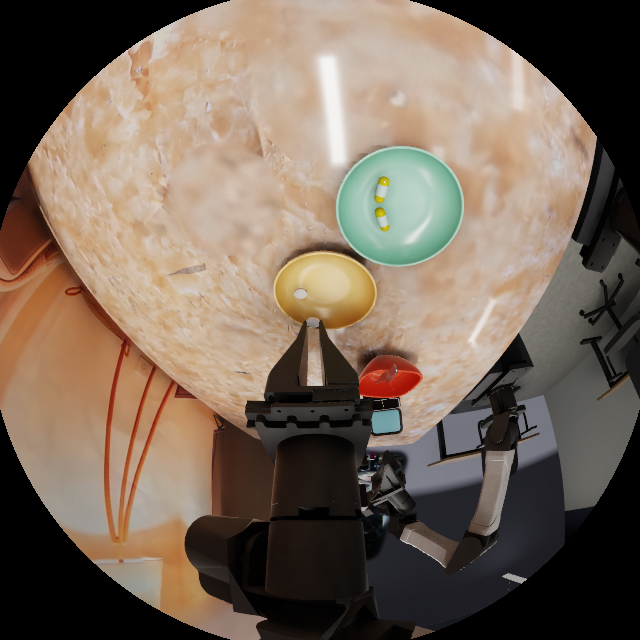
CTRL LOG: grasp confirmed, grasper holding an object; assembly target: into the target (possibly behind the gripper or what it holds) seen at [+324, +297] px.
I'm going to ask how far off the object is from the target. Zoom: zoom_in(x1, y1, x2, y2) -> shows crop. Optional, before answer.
zoom_in(200, 220, 390, 410)
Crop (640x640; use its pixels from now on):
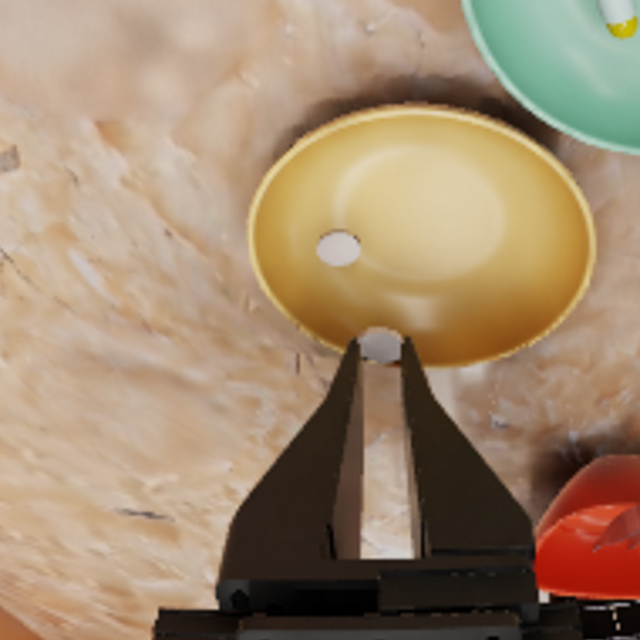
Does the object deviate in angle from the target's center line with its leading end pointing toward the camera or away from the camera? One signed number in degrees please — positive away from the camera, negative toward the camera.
-2
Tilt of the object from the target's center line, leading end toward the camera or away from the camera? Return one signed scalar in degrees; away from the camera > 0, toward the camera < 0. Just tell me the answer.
-2
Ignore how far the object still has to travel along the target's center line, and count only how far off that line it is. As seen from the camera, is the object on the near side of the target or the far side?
far
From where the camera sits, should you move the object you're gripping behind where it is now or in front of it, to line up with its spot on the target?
In front
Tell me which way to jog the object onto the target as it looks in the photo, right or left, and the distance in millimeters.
Right, 8.5 millimeters
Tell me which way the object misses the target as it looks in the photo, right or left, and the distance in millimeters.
Left, 8.5 millimeters
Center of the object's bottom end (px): (381, 338)
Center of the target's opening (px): (419, 259)
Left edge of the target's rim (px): (253, 245)
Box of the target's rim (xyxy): [253, 116, 587, 366]
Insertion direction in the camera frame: [0.06, -0.75, 0.66]
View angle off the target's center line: 43 degrees
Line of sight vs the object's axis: 51 degrees
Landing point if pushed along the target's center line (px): (387, 282)
